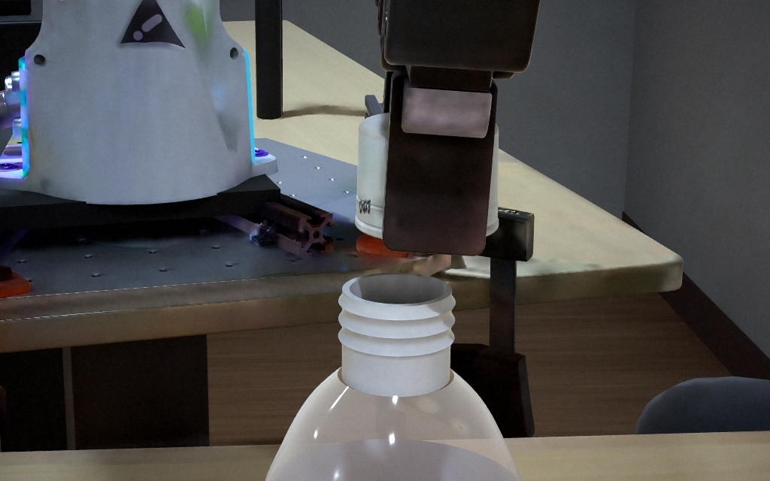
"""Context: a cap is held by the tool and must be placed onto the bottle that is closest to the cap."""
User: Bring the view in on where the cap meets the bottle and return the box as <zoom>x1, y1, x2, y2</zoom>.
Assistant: <zoom>270, 70, 590, 390</zoom>
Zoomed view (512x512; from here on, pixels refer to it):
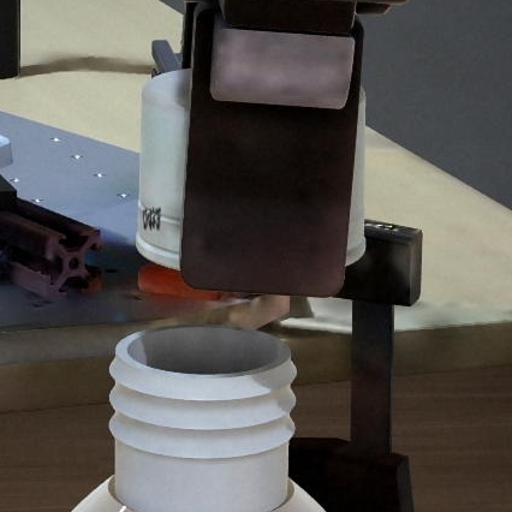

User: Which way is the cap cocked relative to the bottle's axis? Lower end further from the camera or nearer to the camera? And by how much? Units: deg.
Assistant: 0°

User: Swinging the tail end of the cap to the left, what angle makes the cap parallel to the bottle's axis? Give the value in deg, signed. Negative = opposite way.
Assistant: 0

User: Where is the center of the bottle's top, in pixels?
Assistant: (203, 350)

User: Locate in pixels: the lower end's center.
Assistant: (250, 247)

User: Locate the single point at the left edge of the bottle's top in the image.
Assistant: (114, 348)

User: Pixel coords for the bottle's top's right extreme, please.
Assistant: (291, 352)

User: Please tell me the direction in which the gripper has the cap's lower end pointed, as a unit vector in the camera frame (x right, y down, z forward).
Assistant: [-0.01, 0.96, 0.27]

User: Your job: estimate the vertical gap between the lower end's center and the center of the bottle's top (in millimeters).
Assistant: 15 mm

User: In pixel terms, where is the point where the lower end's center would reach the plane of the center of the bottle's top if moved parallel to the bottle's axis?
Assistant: (248, 352)

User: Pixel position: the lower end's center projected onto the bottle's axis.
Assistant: (205, 245)
